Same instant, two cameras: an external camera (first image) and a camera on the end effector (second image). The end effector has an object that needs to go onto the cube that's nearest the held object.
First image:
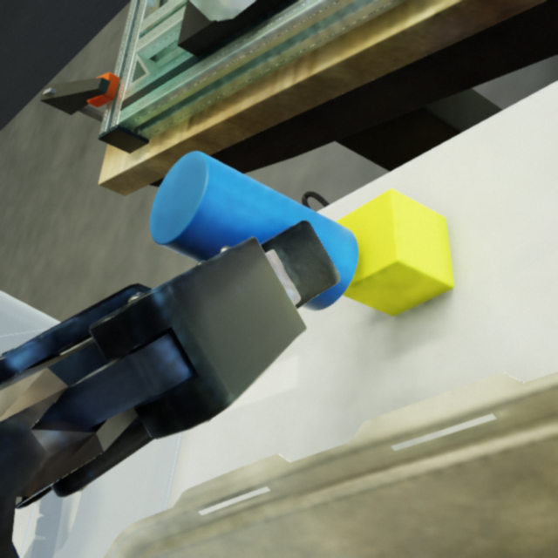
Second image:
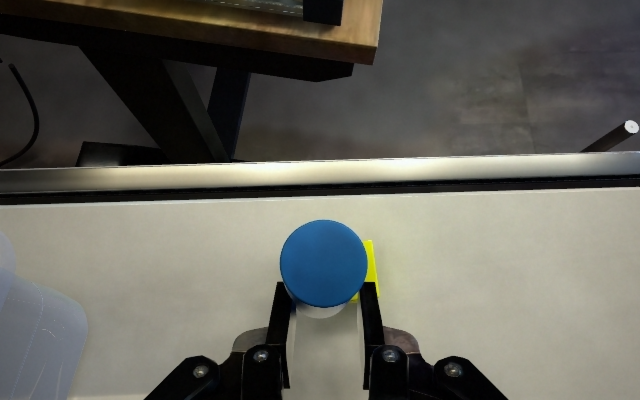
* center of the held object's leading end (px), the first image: (327, 268)
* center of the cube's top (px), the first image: (363, 240)
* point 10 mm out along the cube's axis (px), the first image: (341, 229)
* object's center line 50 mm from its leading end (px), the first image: (207, 211)
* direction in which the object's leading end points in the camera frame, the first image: [0.76, 0.34, 0.56]
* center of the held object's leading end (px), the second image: (319, 285)
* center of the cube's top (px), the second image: (347, 271)
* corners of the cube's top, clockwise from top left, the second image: (315, 244), (372, 239), (380, 298), (321, 304)
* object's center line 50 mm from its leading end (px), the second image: (324, 268)
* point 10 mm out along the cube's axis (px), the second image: (349, 268)
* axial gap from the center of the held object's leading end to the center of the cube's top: 3.0 mm
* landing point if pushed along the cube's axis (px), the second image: (319, 285)
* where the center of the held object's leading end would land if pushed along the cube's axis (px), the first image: (333, 271)

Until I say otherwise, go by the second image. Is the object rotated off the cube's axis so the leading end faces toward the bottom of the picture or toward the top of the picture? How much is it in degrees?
down, 1°

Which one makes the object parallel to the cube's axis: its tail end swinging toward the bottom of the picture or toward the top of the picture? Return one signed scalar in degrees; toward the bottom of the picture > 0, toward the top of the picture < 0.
1

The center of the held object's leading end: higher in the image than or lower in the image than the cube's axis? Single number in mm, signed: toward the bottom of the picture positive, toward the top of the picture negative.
7.1

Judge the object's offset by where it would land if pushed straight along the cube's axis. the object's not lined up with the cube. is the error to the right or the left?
to the left

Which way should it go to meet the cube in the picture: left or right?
Right
